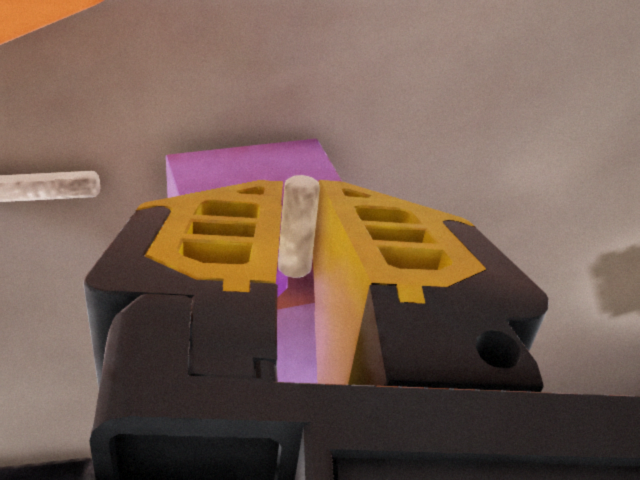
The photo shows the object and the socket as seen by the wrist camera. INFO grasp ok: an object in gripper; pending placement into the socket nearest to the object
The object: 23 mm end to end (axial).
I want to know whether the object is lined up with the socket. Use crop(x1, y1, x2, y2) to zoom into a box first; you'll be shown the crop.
crop(180, 130, 380, 330)
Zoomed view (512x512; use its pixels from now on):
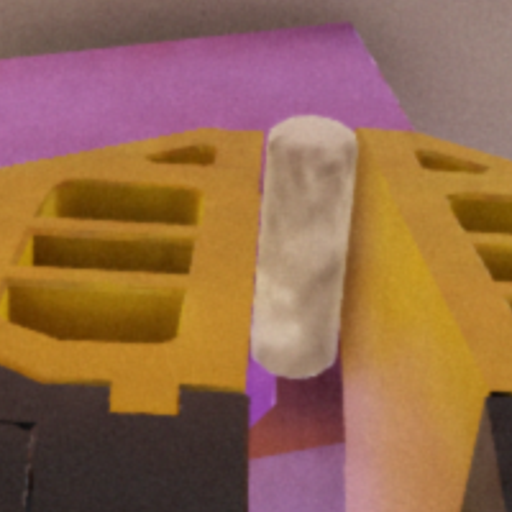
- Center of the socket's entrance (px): [209, 385]
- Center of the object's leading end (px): [292, 361]
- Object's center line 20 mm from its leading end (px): [311, 161]
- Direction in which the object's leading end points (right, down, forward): [-0.10, 0.87, 0.49]
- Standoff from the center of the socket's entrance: 4.4 mm
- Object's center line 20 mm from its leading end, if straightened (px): [310, 187]
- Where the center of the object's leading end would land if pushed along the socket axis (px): [288, 395]

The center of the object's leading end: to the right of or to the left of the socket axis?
Right

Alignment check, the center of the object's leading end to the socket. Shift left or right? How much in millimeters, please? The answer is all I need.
Left, 7.3 mm

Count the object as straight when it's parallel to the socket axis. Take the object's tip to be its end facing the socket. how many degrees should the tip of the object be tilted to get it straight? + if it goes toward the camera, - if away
-12°

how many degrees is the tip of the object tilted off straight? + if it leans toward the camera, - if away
+12°
